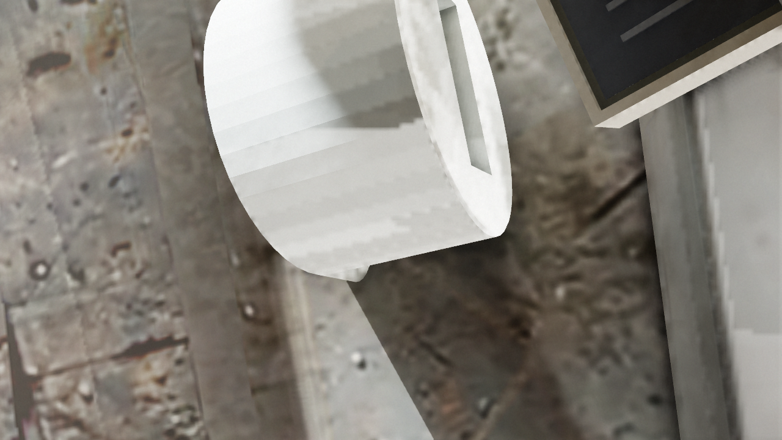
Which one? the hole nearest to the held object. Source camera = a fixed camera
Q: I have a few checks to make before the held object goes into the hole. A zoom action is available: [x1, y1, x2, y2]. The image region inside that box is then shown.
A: [320, 0, 660, 340]
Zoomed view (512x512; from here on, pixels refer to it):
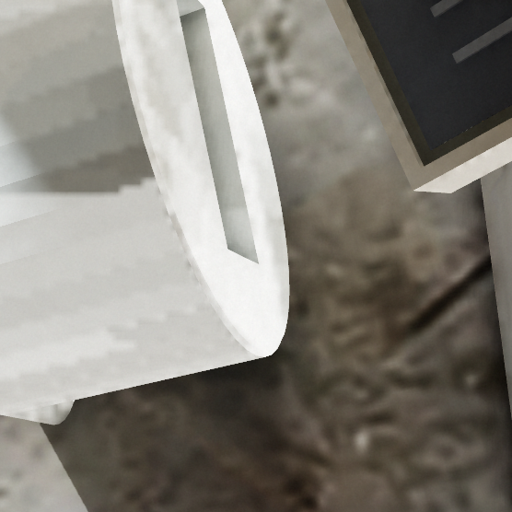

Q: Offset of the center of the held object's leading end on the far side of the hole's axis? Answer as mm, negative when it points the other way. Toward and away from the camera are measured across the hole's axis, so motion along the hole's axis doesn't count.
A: 2.5

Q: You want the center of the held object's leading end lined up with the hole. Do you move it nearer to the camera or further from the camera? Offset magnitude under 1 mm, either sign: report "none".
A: Nearer

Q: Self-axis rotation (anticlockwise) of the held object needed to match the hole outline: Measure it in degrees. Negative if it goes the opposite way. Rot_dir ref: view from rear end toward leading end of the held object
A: -3

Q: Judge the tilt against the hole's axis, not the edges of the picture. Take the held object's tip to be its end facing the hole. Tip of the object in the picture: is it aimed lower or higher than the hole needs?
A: lower

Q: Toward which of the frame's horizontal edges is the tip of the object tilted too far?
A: Toward the bottom edge

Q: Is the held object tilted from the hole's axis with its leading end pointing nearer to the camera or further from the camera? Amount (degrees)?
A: Further, 14°
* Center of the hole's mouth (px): x=215, y=119
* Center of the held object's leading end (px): x=374, y=68
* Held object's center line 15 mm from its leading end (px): x=469, y=7
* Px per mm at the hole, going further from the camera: 1.5
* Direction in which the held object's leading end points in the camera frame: [-0.70, 0.39, 0.60]
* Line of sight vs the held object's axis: 73°
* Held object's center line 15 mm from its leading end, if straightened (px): x=483, y=33
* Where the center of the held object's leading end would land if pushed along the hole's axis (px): x=218, y=118
